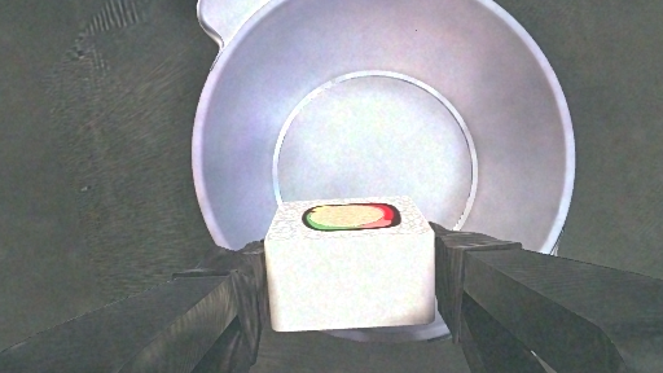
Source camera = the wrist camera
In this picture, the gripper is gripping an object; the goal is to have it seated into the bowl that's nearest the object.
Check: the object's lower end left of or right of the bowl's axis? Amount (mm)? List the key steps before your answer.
Bottom at (346, 233), bowl at (382, 146)
Gap along the axis ≈ 6.4 mm
Pushed straight in, it lands at (346, 233)
Its miss has a component of 36.9 px left
Scale that way ≈ 3.25 px/mm
Offset = 36.9 / 3.25 = 11.4 mm
So: left, 11.4 mm
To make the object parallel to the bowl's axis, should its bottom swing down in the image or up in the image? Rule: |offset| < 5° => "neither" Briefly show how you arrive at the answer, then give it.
Bottom at (346, 233)
30 mm back along its center line: (350, 273)
If it were straight, that would be at (347, 231)
The difference has a component of 41.9 px down in the image
At about 4.35 px/mm, that's 41.9 / 4.35 = 9.6 mm
Its rear end leans asin(9.6 / 30) = 19° that way, so its bottom points up in the image
So: down
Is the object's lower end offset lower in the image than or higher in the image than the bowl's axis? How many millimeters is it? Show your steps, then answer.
Bottom at (346, 233), bowl at (382, 146)
Gap along the axis ≈ 6.4 mm
Pushed straight in, it lands at (346, 233)
Its miss has a component of 87.5 px down in the image
Scale that way ≈ 3.23 px/mm
Offset = 87.5 / 3.23 = 27.1 mm
So: lower, 27.1 mm
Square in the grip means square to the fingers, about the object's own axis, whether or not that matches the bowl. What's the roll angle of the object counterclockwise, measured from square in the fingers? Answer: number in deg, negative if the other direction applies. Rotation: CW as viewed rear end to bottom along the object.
-1
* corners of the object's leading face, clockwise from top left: (281, 201), (408, 194), (409, 263), (286, 270)
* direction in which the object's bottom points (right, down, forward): [0.00, -0.22, 0.98]
